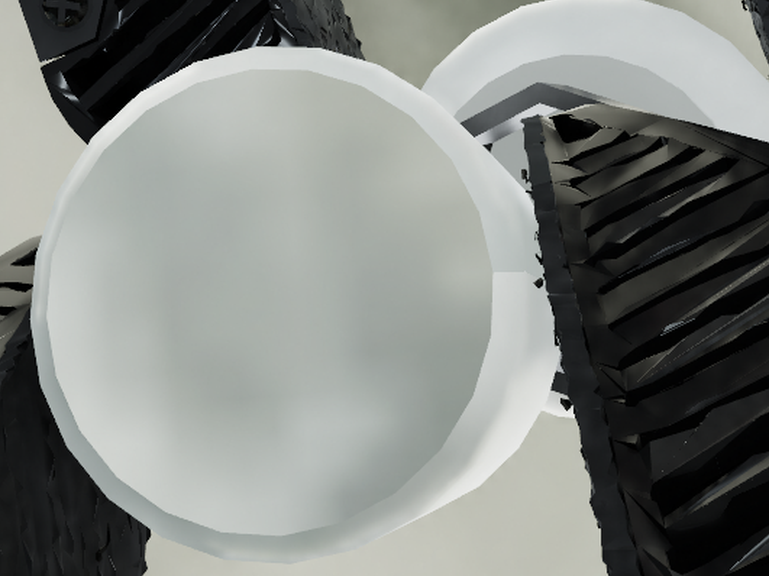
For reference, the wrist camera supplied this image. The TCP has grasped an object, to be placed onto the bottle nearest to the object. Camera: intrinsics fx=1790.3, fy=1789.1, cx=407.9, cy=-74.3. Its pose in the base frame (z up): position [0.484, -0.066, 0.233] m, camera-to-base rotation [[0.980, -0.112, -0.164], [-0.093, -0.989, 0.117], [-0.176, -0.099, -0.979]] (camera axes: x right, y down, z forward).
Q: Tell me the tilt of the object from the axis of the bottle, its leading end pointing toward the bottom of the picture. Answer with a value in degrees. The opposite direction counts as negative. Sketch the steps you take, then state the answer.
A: Leading end at (361, 311)
20 mm back along its center line: (293, 299)
If it were straight, that would be at (288, 351)
The difference has a component of 51.0 px toward the top of the picture
At about 18.23 px/mm, that's 51.0 / 18.23 = 2.8 mm
Its tail end leans asin(2.8 / 20) = 8° that way, so its leading end points toward the bottom of the picture
So: 8

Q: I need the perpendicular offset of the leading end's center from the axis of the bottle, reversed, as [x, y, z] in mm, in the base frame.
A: [12.2, 3.3, 0.0]

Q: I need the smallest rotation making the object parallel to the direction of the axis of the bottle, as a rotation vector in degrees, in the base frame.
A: [8, -1, 0]

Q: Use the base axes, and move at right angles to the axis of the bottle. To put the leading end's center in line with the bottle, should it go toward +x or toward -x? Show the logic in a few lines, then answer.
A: Move to the right ≈ 11.8 mm, along [1.00, -0.09, 0.00]
Move toward the bottom of the picture ≈ -4.4 mm, along [-0.09, -1.00, 0.00]
x: 11.8 × 1.0 + -4.4 × -0.09 = 12.2 mm
So: +x

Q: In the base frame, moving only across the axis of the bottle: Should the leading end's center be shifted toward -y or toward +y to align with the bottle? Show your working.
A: Move to the right ≈ 11.8 mm, along [1.00, -0.09, 0.00]
Move toward the bottom of the picture ≈ -4.4 mm, along [-0.09, -1.00, 0.00]
y: 11.8 × -0.09 + -4.4 × -1.0 = 3.3 mm
So: +y

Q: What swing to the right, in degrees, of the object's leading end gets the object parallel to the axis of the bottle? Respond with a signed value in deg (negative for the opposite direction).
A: 1

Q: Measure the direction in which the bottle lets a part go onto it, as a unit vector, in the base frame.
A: [0.00, 0.00, -1.00]

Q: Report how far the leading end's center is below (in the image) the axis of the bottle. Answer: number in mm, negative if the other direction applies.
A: 4.4

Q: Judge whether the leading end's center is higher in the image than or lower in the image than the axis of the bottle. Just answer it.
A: Lower
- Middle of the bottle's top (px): (551, 236)
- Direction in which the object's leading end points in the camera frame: [0.16, 0.24, 0.96]
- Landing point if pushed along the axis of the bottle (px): (386, 297)
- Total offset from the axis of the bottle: 12.6 mm
